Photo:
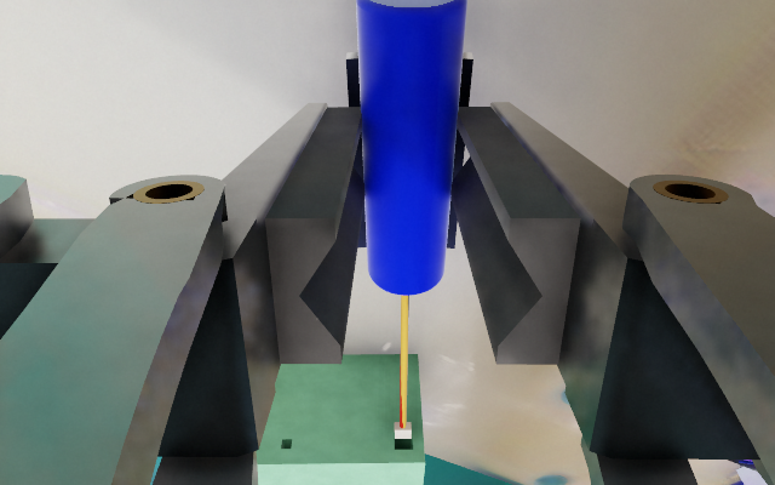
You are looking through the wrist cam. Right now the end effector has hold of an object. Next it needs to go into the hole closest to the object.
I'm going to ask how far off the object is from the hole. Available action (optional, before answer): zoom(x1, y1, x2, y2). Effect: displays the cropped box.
zoom(340, 355, 470, 485)
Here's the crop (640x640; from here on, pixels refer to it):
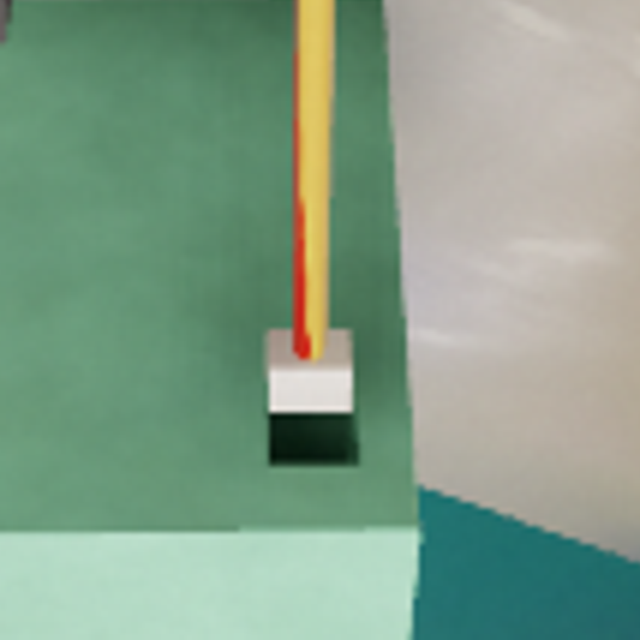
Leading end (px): [308, 391]
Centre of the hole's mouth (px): [313, 431]
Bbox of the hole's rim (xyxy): [266, 399, 360, 465]
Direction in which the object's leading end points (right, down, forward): [0.01, 0.75, 0.66]
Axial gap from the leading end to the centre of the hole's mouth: 1.5 mm
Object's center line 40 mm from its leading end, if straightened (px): [324, 53]
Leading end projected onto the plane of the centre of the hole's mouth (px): [308, 401]
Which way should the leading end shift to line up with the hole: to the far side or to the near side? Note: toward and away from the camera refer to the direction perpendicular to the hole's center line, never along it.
Near side
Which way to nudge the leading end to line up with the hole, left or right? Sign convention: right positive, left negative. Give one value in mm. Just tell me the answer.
0.4
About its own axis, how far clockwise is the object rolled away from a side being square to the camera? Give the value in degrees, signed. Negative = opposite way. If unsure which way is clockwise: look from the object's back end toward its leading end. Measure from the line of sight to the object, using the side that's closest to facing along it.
-3
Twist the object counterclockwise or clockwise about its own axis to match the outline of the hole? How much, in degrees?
0 deg
